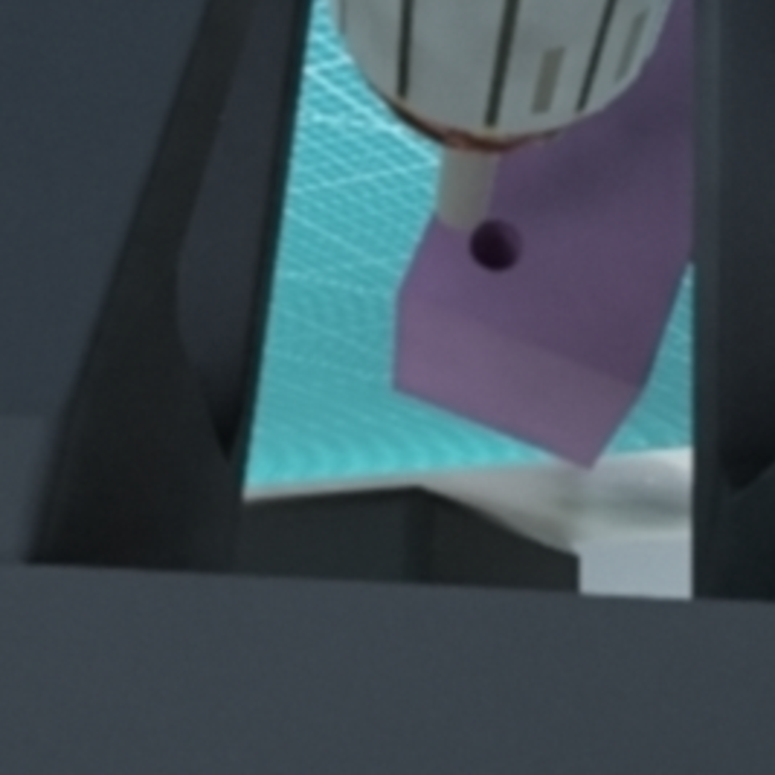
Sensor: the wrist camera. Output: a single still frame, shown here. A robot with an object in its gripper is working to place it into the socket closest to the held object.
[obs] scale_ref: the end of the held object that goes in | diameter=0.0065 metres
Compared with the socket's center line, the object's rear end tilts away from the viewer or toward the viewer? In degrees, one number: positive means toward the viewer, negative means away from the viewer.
-4
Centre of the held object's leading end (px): [460, 208]
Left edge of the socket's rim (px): [468, 240]
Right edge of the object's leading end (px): [487, 213]
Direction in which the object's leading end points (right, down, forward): [-0.10, 0.47, 0.87]
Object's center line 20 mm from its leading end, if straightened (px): [470, 141]
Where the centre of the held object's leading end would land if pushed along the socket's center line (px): [455, 241]
